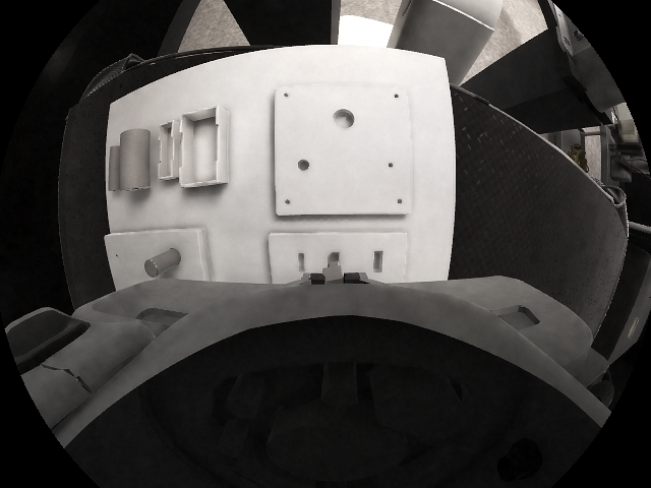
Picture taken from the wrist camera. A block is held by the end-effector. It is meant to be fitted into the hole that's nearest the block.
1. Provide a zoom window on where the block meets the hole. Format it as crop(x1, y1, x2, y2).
crop(290, 210, 400, 320)
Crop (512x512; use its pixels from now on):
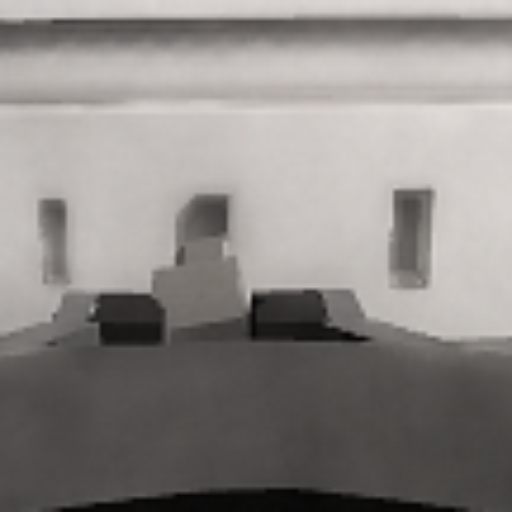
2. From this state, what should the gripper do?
Tilt the block's tail end 12° towards the camera, pivoting on its leading end. Shift the block 1.9 mm away from the camera. Then guide it straight in.
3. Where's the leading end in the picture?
(208,284)
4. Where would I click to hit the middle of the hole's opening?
(204,245)
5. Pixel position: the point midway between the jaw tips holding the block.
(209,338)
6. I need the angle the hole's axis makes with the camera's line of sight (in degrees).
18
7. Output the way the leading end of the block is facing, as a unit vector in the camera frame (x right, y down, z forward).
[0.02, -0.44, 0.90]
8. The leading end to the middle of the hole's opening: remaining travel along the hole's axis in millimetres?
Can't tell exactly from this far: roughly 19 to 39 mm. A closer look would settle it.
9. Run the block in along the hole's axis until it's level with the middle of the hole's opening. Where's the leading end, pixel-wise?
(204,235)
